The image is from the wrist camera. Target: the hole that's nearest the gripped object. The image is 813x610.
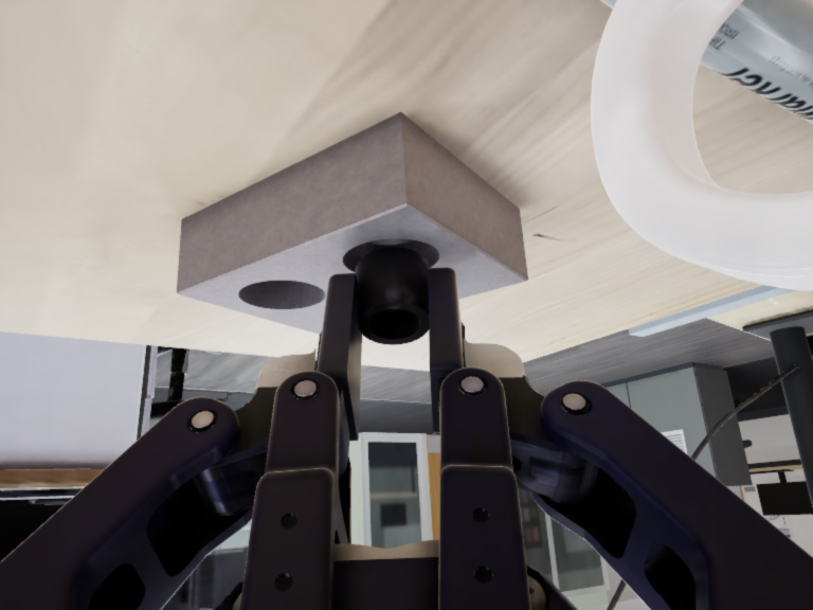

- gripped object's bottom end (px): [393, 272]
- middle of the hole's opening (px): [391, 259]
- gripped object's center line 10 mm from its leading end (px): [393, 302]
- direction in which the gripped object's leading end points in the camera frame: [-0.03, -0.79, 0.61]
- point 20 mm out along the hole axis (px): [394, 330]
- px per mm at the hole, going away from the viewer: 1.5
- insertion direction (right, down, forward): [-0.05, -0.95, 0.32]
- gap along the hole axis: 3.6 mm
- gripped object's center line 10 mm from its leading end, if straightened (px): [395, 308]
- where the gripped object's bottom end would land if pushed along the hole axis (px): [392, 260]
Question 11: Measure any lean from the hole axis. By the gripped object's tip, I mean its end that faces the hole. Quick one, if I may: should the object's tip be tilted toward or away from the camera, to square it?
Toward
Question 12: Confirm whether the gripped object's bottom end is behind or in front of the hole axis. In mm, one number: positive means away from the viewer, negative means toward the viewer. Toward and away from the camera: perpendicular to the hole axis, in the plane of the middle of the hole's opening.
0.6
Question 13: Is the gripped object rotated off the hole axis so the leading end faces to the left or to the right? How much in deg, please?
1.3 degrees right
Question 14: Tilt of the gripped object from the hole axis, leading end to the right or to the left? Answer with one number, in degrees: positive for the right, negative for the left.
1.3
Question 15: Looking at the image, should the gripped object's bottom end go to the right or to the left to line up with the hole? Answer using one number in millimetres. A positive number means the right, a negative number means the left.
-0.4
